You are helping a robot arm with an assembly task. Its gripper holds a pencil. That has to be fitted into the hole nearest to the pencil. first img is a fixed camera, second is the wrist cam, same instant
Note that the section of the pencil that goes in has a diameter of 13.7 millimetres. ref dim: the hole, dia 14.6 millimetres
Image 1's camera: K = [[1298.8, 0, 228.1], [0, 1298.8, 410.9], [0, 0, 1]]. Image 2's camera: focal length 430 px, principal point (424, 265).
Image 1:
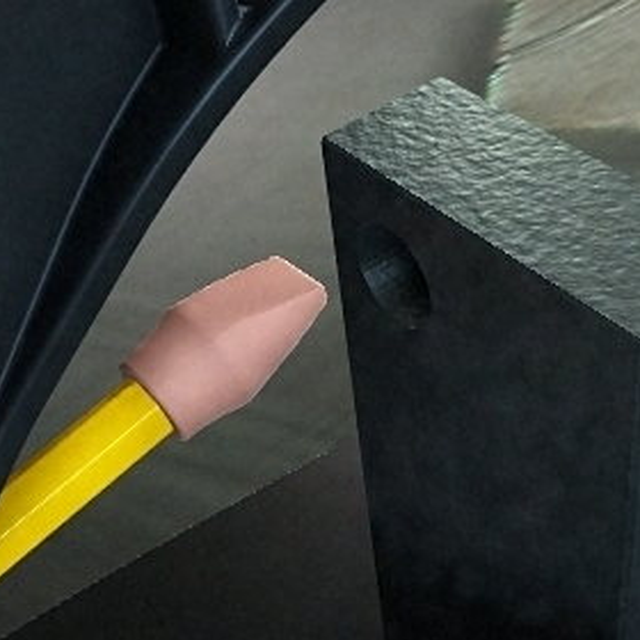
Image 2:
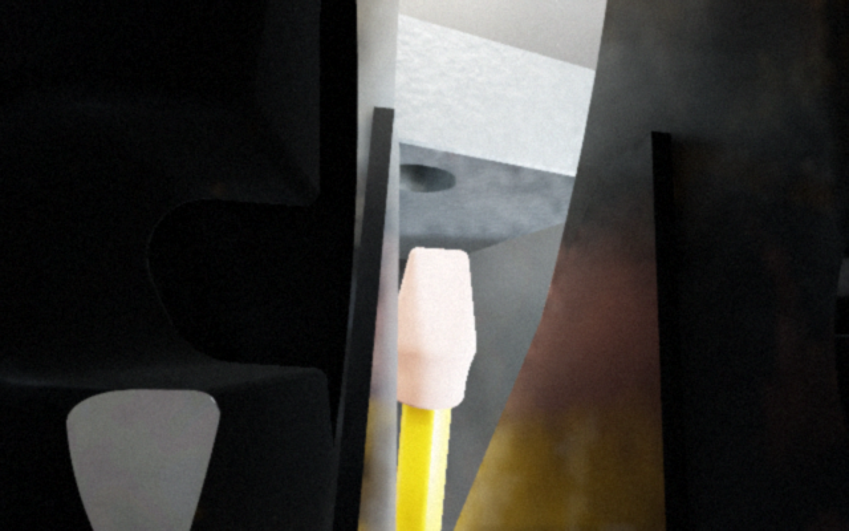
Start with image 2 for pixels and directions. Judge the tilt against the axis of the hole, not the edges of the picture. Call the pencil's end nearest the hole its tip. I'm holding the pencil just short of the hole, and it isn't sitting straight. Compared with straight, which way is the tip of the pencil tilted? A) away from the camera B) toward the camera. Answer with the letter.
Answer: B

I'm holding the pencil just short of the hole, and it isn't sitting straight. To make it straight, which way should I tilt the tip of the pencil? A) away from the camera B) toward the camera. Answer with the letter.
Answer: A

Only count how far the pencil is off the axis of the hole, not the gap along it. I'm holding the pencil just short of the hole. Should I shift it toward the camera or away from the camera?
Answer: I should shift it away from the camera.

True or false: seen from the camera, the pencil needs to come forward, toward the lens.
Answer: False

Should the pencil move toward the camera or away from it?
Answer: away

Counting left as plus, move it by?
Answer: 4.6 mm
